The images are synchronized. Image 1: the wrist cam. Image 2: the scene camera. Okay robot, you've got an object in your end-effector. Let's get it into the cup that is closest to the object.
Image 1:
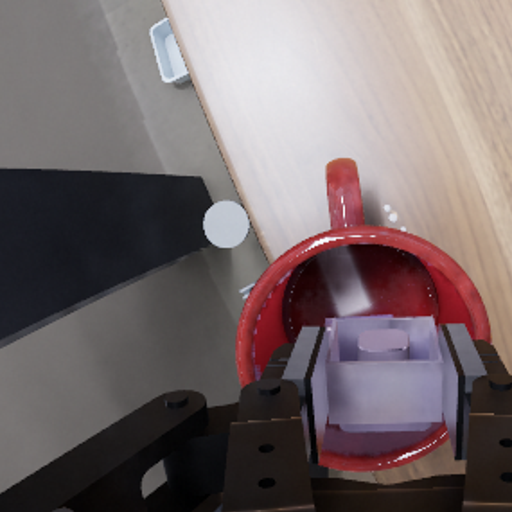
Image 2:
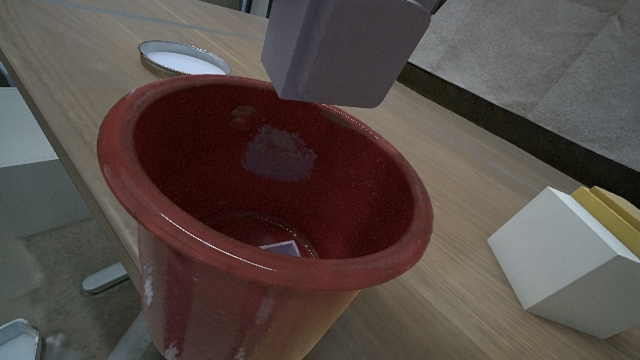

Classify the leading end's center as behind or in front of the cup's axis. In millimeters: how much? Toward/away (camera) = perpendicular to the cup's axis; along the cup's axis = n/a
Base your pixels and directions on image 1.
In front, 8.3 mm
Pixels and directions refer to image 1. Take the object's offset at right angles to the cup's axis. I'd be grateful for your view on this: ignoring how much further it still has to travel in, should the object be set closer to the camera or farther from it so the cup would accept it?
farther
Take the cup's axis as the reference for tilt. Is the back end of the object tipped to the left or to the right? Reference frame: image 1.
left
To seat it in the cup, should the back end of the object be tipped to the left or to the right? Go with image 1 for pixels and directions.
right
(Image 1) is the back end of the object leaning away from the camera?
yes
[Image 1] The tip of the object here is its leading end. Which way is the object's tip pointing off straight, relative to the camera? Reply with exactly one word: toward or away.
toward
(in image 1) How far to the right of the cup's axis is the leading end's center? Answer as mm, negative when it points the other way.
7.0
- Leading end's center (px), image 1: [383, 345]
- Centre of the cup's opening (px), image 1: [364, 358]
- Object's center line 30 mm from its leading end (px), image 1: [384, 391]
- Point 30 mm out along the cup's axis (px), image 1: [367, 388]
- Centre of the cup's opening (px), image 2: [297, 140]
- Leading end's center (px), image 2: [318, 85]
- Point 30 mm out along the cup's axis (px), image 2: [335, 36]
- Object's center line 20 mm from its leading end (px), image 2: [346, 15]
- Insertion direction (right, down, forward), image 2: [-0.35, 0.75, 0.56]
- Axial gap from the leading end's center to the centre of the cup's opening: 14.7 mm
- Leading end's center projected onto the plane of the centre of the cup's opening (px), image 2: [303, 127]
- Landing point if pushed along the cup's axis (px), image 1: [381, 333]
